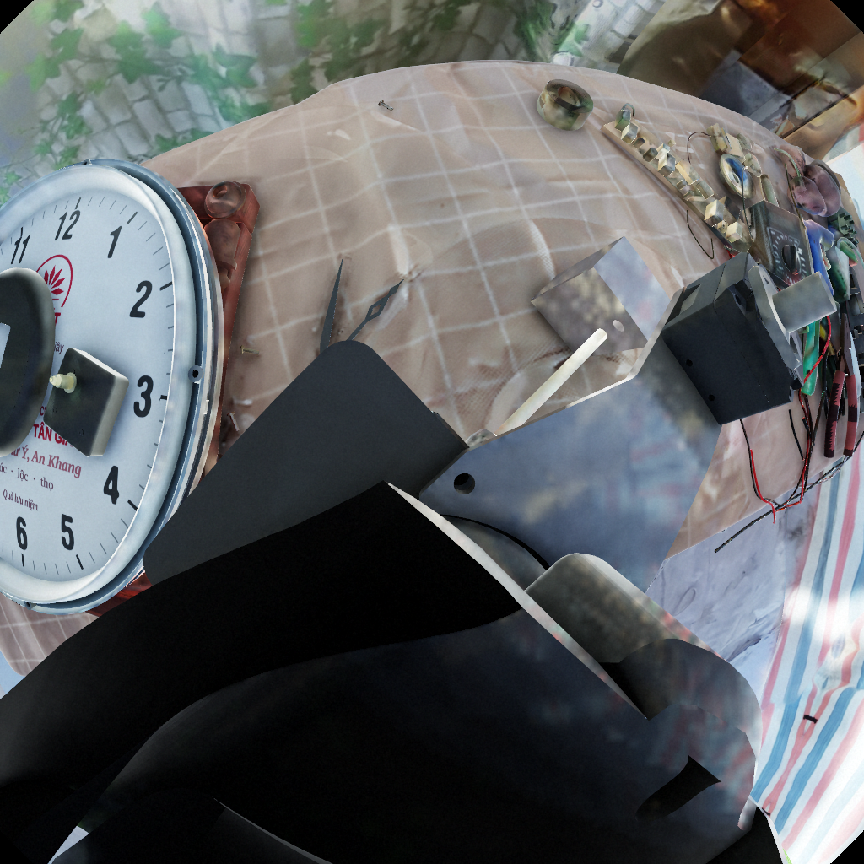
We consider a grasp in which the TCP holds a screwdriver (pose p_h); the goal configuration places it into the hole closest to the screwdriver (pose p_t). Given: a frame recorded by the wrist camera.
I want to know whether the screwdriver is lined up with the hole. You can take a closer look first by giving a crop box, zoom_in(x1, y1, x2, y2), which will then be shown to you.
zoom_in(560, 280, 660, 380)
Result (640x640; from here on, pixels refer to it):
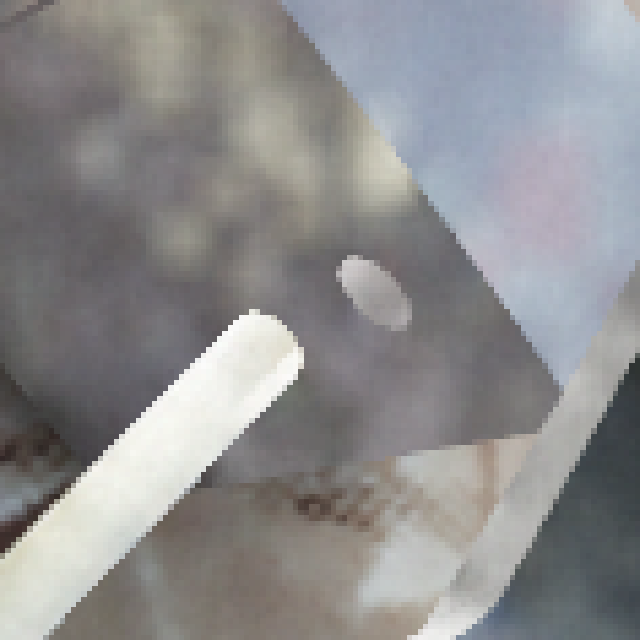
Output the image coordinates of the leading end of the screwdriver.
[269, 344]
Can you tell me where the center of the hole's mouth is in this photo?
[375, 293]
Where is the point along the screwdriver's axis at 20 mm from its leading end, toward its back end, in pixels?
[134, 495]
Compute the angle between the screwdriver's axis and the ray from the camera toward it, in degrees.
51
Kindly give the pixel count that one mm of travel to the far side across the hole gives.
6.7
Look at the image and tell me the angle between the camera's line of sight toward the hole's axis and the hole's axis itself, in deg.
56
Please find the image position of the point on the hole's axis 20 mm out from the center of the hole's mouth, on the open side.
[236, 449]
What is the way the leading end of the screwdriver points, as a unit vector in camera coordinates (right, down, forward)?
[0.70, -0.68, 0.21]
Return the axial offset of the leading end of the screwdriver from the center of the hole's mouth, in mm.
10.8
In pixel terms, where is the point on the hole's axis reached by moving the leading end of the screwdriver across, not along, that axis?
[302, 375]
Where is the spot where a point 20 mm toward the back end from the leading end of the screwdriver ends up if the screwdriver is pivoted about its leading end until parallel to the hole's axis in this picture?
[121, 506]
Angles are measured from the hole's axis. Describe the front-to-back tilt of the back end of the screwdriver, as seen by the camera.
Leaning toward the camera
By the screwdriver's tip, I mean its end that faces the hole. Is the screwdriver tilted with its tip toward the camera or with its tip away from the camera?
It's tilted 7° with its tip away from the camera.
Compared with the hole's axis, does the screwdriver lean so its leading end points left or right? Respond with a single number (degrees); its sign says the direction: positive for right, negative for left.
-1
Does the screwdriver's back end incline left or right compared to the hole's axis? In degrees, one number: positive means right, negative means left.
1
